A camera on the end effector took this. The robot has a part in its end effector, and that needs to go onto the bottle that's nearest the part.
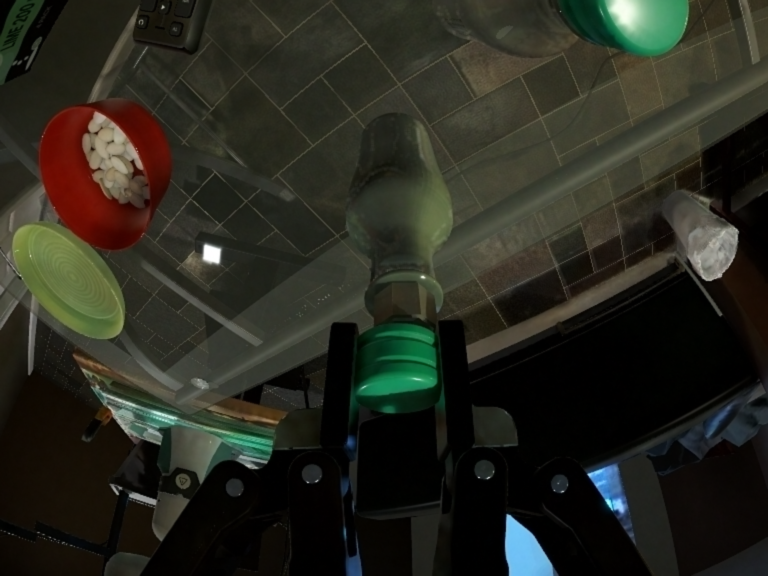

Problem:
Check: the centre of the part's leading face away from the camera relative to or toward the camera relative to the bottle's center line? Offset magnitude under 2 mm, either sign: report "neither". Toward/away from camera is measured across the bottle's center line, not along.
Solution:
neither

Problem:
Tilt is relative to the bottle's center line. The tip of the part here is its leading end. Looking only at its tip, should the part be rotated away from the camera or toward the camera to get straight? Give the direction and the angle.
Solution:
Away from the camera, 4.9°

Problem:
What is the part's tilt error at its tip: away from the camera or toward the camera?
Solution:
The tip is off by 4.9° toward the camera.

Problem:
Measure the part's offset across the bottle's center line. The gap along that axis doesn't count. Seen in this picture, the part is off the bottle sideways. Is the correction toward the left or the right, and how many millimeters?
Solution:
Toward the right, 2 mm

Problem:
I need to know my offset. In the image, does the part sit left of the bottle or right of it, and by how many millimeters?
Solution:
Left of it, 2 mm
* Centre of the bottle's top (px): (405, 335)
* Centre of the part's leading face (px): (397, 347)
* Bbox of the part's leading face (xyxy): [354, 322, 441, 367]
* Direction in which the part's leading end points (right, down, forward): [0.01, -0.75, 0.66]
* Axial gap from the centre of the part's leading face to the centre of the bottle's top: 4 mm
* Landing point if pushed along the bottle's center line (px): (397, 336)
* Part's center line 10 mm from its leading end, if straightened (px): (398, 375)
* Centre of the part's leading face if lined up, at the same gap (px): (406, 346)
